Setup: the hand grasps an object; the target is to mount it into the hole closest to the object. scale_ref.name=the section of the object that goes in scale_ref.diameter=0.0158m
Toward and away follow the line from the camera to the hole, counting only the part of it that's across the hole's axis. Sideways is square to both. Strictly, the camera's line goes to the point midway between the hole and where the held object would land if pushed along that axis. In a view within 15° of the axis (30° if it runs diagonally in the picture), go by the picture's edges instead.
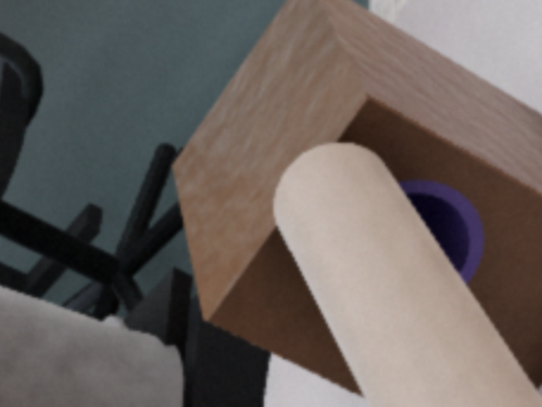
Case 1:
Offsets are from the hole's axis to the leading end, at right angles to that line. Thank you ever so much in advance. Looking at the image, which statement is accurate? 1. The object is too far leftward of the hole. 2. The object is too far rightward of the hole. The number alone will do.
1

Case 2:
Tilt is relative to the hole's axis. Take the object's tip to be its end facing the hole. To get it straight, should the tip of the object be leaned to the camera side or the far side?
Lean it 4° to the far side.

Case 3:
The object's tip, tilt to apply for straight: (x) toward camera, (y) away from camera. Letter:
y

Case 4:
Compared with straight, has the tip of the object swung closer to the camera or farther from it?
closer

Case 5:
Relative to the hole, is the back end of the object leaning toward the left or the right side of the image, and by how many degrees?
Toward the right side, 5 degrees

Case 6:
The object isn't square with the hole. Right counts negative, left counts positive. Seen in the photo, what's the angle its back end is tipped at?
-5°

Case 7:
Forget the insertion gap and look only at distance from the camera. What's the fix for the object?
Move it away from the camera.
